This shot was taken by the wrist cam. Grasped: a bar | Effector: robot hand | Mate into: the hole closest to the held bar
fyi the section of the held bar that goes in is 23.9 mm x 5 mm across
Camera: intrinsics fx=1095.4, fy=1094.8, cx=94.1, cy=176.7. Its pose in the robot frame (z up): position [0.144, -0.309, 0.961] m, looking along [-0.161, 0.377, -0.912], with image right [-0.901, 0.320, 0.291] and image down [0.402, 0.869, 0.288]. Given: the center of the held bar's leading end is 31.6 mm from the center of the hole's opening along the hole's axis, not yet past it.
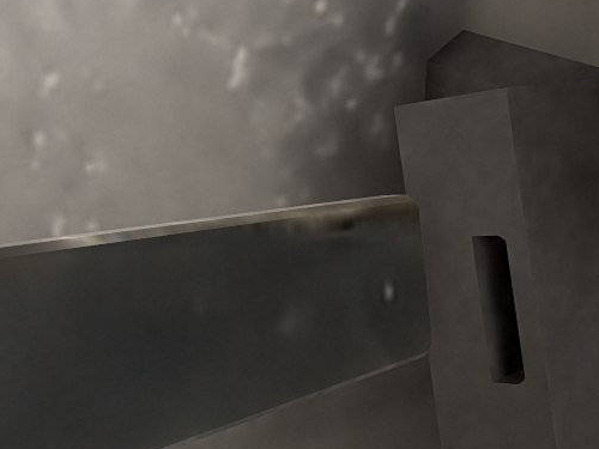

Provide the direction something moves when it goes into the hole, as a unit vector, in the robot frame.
[-0.82, 0.40, -0.41]
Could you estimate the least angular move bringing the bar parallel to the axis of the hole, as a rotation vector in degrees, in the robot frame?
[0, 0, 1]
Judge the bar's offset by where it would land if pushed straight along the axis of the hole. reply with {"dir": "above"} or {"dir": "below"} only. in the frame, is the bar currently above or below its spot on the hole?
{"dir": "above"}
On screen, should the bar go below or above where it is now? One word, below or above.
below
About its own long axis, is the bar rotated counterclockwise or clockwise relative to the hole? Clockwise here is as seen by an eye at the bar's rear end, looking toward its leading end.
clockwise
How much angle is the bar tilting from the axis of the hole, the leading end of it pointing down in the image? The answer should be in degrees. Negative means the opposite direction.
1
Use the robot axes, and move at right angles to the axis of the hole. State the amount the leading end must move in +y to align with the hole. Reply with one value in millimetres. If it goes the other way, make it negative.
11
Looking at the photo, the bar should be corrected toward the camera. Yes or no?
No
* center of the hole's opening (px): [498, 309]
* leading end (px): [414, 271]
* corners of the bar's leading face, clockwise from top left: [390, 195], [420, 193], [438, 350], [407, 348]
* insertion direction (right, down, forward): [0.75, -0.10, 0.65]
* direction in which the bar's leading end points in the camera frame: [0.75, -0.09, 0.65]
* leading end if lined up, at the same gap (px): [388, 347]
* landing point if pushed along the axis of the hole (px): [523, 241]
